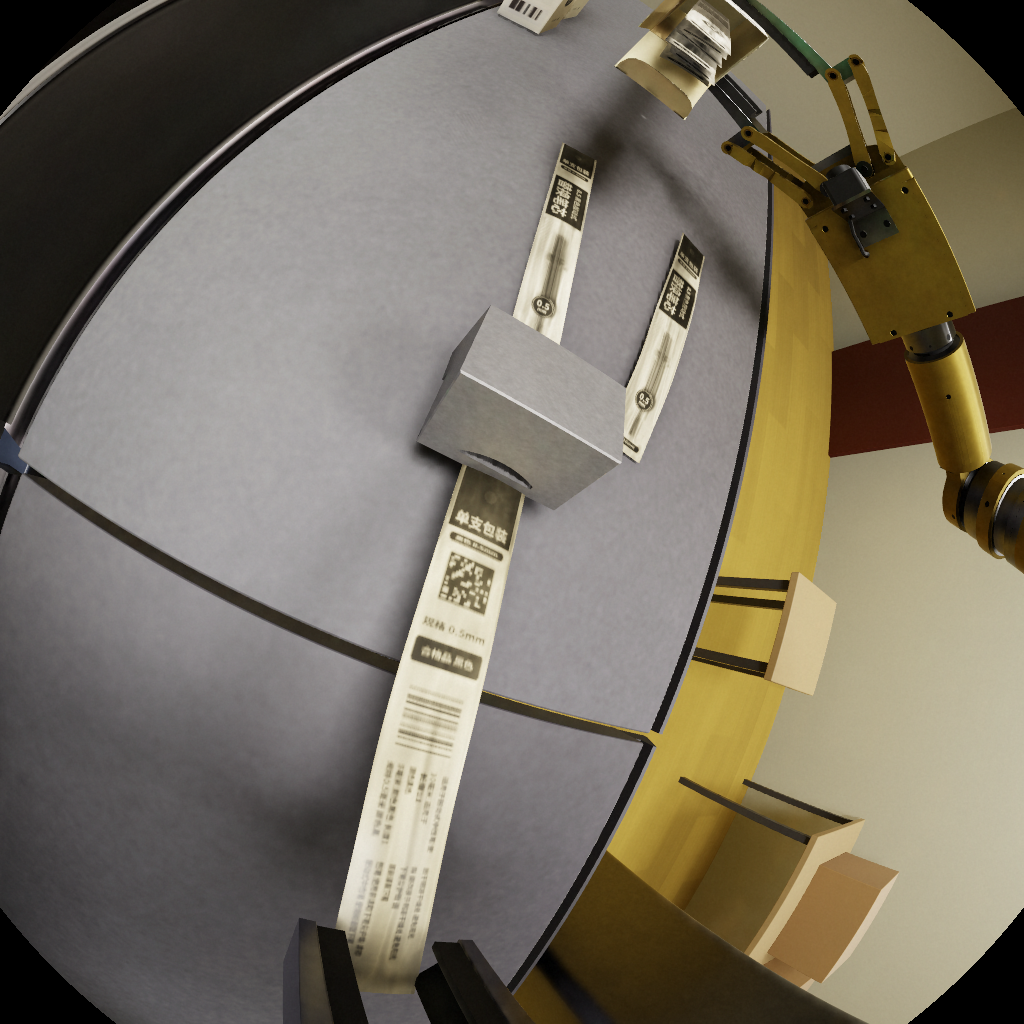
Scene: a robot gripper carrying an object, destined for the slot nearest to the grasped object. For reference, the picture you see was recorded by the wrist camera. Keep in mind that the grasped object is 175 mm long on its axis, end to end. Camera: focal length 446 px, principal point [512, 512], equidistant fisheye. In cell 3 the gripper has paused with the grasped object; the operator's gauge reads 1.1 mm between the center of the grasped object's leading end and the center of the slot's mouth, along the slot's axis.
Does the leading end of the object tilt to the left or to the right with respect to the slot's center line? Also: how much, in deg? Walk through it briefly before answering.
Leading end at [495, 479]
50 mm back along its center line: [461, 605]
If it were straight, that would be at [459, 606]
The difference has a component of 2.1 px to the right
At about 3.25 px/mm, that's 2.1 / 3.25 = 0.6 mm
Its tail end leans asin(0.6 / 50) = 1° that way, so its leading end points to the left
Answer: 1° left
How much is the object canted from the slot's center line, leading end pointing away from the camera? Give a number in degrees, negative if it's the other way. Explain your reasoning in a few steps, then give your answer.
If it were straight, the object would be seen about 54° from end-on
It's seen about 53° from end-on
Its tail end leans 54 - 53 = 1° nearer to the camera, so its leading end points further from the camera
Answer: +1
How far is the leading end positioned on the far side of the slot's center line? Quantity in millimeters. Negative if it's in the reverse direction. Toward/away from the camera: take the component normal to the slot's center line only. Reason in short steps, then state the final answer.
Leading end at [495, 479], slot at [497, 466]
Gap along the axis ≈ 1.1 mm
Pushed straight in, it lands at [495, 476]
Its miss has a component of 10.5 px further from the camera
Scale that way ≈ 1.66 px/mm
Offset = 10.5 / 1.66 = 6.3 mm
Answer: +6.3
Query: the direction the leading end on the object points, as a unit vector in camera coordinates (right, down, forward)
[0.19, -0.81, 0.55]
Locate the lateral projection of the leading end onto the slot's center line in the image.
[497, 468]
